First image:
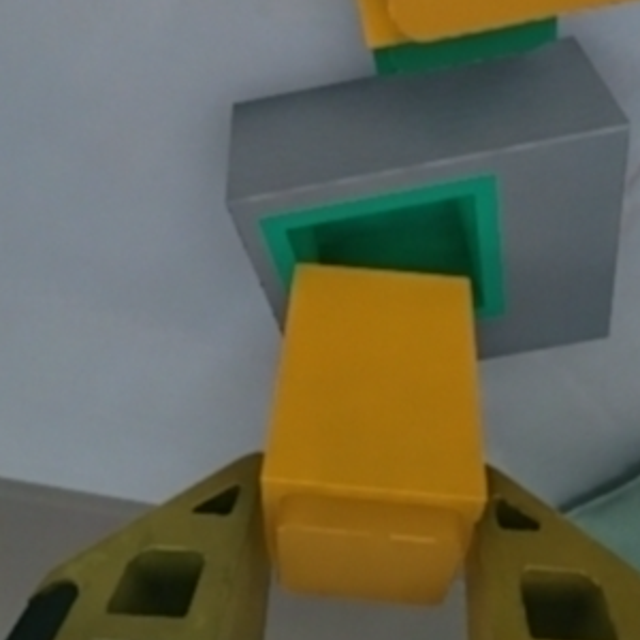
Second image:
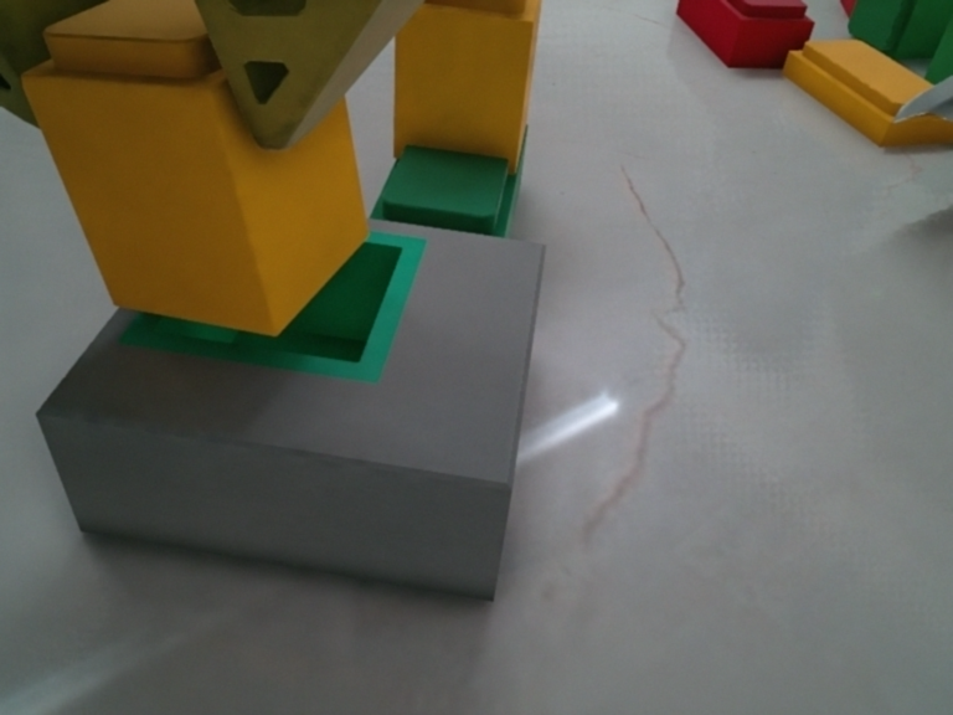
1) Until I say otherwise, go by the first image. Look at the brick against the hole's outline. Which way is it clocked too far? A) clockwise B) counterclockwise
A
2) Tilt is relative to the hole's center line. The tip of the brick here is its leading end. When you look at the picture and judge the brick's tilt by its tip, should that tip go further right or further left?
The tip should go further left.
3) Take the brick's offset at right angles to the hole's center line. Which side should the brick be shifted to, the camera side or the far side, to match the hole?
The camera side, 6.2 mm.
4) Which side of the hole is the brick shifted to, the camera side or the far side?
The far side, 6.2 mm.
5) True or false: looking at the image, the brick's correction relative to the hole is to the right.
True
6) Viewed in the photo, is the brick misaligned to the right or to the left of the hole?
Left
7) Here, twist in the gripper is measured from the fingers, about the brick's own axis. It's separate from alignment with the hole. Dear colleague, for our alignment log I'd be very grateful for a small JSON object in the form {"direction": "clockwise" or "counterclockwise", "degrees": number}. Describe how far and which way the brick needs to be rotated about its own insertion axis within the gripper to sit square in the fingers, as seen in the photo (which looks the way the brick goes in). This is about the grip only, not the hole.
{"direction": "counterclockwise", "degrees": 5}
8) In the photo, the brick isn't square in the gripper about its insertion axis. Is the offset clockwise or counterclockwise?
Clockwise
